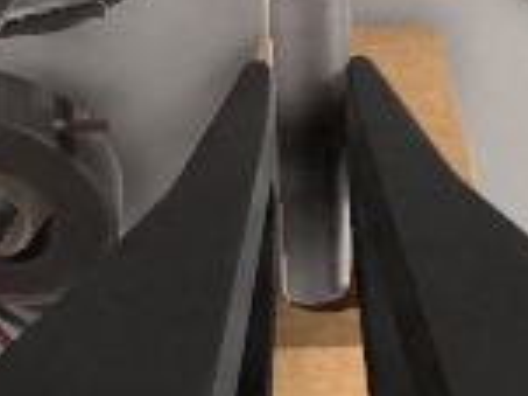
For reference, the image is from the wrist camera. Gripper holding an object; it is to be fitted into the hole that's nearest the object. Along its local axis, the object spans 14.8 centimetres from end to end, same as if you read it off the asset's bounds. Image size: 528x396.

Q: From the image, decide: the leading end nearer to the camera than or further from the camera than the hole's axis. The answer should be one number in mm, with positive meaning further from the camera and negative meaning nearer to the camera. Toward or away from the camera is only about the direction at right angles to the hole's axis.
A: -3.0
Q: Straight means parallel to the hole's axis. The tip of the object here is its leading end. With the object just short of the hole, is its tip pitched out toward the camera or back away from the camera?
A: Out toward the camera
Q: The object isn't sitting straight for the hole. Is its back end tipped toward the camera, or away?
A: Away
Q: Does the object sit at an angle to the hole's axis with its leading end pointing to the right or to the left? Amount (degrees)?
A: 0 degrees
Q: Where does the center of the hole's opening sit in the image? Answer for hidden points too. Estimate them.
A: (327, 288)
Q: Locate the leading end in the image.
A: (314, 295)
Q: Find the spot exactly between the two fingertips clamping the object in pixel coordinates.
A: (309, 93)
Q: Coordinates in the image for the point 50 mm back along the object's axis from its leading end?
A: (305, 41)
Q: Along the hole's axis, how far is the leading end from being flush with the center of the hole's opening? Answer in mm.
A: 2.3 mm
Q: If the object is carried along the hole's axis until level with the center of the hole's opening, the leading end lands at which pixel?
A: (314, 303)
